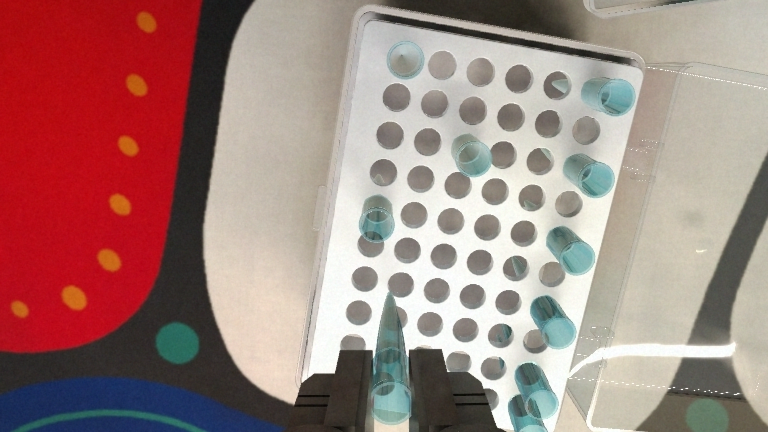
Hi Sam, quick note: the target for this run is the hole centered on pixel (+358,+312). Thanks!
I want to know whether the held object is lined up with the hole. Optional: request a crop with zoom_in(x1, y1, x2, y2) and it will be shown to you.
zoom_in(340, 220, 480, 360)
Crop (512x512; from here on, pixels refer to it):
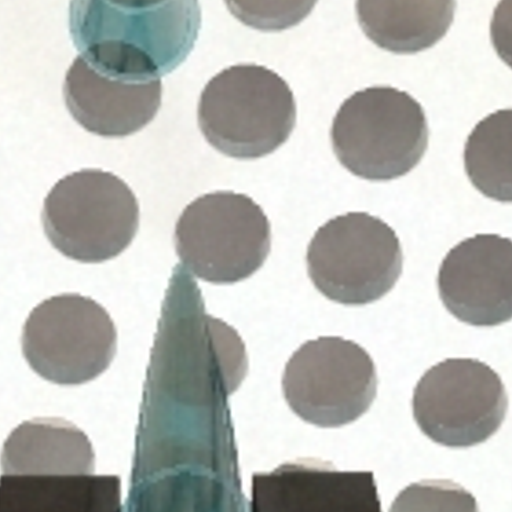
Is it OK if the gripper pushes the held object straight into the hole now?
Not yet. Tilt the held object's rear end 3° away from the camera, pivoting on its leading end. Move the held object 8.9 mm left and 6.7 mm away from the camera. Then guide it straight in.
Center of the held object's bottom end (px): x=183, y=270
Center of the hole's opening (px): x=69, y=339
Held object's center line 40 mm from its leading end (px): x=185, y=456
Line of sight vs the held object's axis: 17°
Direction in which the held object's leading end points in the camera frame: [0.00, -0.20, 0.98]
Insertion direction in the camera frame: [0.00, -0.24, 0.97]
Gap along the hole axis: 1.8 mm
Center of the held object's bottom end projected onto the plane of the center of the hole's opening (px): x=182, y=262
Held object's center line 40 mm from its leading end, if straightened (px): x=190, y=482
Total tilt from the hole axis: 3°
